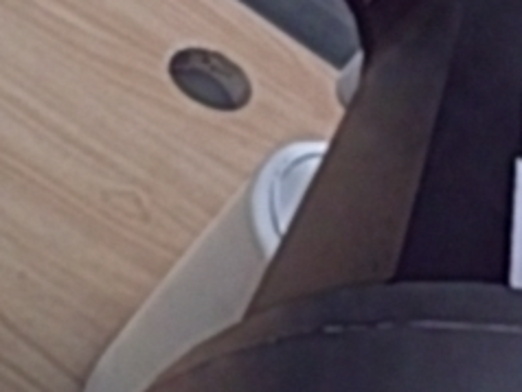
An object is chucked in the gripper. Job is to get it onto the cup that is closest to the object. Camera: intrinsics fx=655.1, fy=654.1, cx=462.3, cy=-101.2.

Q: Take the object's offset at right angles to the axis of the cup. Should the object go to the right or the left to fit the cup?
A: It should go to the right.
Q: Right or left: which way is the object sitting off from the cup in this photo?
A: left
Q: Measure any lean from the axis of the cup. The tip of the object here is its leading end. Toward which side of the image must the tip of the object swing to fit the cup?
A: Right
